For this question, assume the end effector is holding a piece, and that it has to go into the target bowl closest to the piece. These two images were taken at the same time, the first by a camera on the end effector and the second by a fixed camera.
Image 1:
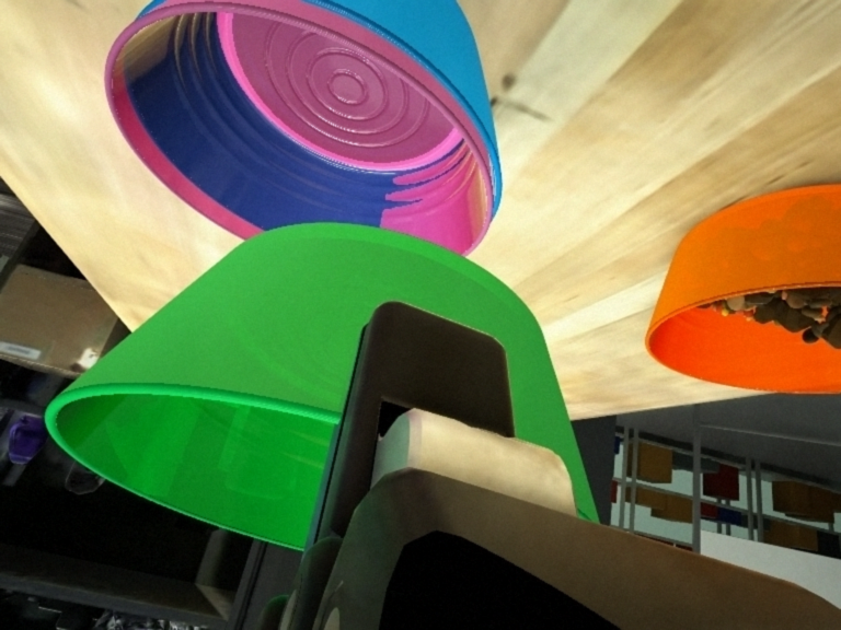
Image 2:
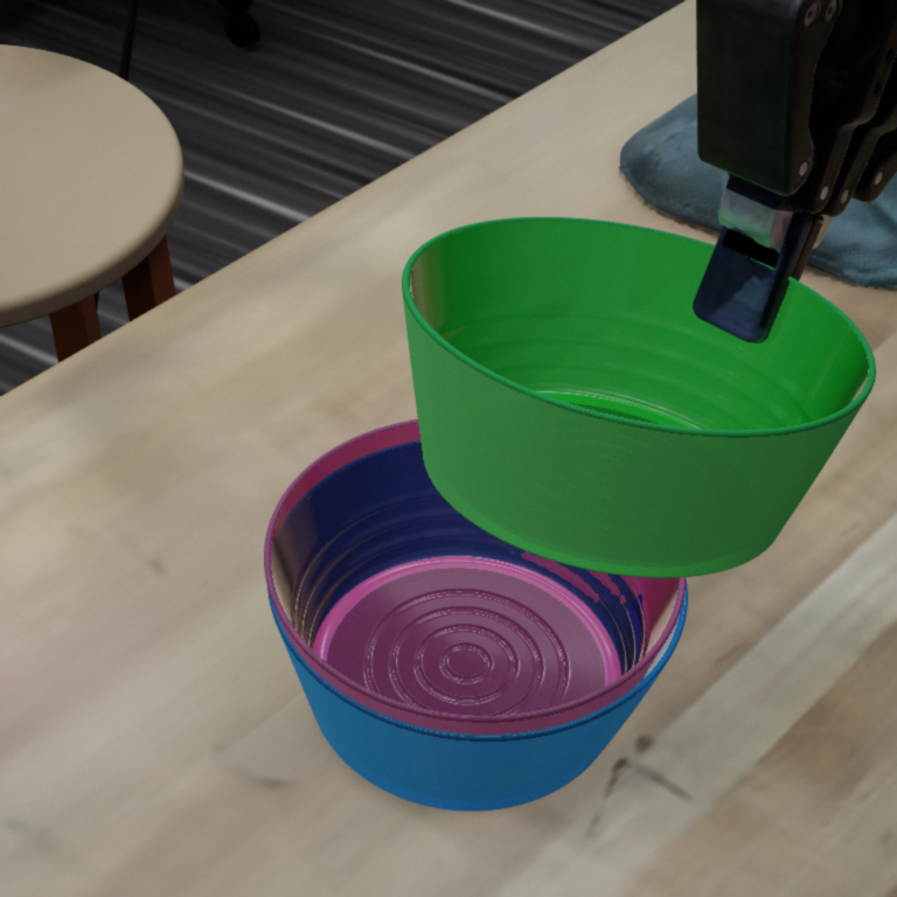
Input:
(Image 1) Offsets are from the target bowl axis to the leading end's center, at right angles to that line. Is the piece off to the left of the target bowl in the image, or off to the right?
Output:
It's off to the right.
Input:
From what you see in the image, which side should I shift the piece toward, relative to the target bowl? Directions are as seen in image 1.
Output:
The left
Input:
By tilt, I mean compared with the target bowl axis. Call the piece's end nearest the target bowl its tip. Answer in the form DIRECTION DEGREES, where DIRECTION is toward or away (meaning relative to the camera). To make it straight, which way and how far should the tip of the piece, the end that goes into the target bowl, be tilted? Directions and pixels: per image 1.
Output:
toward 14
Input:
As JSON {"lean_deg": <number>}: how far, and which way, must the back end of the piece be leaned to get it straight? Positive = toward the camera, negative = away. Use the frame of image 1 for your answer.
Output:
{"lean_deg": -14}
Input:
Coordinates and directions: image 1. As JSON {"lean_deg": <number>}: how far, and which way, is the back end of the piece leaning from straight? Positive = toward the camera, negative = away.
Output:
{"lean_deg": 14}
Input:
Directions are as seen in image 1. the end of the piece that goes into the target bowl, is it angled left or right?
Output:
right
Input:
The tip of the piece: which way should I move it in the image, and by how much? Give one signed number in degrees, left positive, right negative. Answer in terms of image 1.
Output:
3°
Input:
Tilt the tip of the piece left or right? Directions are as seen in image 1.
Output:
Left
